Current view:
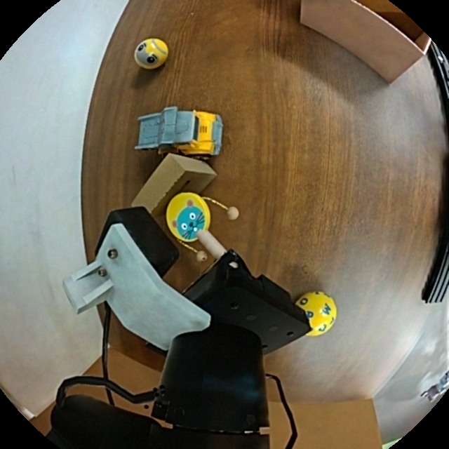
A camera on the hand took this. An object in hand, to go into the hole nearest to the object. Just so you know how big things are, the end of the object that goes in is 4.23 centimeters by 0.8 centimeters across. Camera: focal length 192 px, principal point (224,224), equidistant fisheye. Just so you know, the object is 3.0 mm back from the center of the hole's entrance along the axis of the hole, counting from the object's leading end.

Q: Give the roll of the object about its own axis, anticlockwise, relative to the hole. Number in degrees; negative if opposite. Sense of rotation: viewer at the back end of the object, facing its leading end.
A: 3

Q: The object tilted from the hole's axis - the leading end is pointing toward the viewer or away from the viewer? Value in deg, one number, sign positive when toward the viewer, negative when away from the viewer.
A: -8
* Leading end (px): (172,200)
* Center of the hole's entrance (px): (177,194)
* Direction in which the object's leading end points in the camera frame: [-0.68, -0.71, 0.16]
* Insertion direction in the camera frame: [-0.67, -0.74, 0.03]
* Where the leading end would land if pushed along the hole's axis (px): (170,198)
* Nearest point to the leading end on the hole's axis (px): (178,196)
